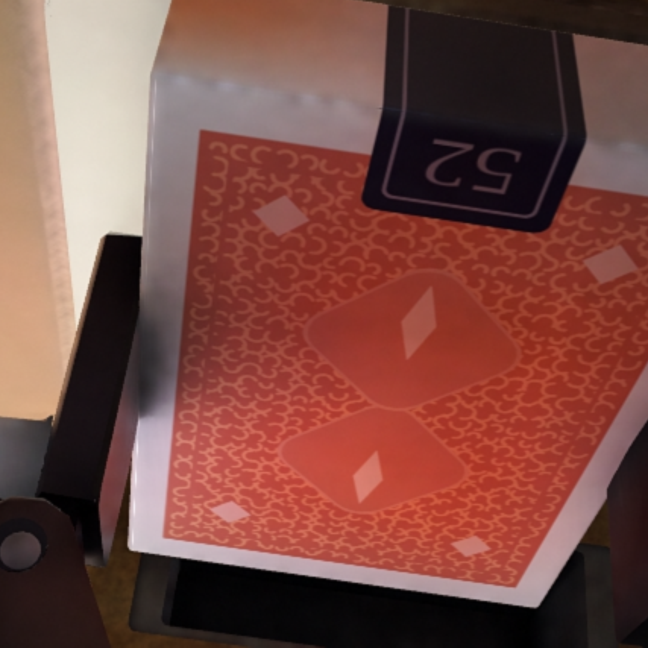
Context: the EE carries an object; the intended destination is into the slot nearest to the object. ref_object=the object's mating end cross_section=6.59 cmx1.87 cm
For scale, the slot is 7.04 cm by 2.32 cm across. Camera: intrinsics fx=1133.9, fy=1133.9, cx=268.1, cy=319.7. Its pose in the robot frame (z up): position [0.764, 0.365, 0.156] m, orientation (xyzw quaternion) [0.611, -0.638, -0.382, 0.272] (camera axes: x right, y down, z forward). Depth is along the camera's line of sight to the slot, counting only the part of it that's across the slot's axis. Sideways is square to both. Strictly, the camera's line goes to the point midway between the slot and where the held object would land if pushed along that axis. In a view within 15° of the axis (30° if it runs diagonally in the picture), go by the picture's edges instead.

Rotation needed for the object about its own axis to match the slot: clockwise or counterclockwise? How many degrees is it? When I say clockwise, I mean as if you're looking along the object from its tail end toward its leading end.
0°
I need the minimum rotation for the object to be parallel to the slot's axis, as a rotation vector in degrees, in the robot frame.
[-2, -8, 1]
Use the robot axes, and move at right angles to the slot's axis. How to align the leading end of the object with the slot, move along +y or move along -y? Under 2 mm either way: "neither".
-y
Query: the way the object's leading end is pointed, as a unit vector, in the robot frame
[-0.97, 0.20, 0.14]
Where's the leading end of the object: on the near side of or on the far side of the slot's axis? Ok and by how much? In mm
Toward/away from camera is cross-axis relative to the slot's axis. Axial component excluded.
far side, 1.9 mm
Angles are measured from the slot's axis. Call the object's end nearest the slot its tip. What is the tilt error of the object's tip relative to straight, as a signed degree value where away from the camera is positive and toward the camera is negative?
-8°
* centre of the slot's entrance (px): (379, 587)
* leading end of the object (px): (336, 531)
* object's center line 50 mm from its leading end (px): (397, 332)
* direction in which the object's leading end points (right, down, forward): [-0.11, 0.66, 0.74]
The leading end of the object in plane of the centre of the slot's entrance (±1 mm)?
no
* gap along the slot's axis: 9.4 mm
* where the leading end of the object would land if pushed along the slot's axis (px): (329, 553)
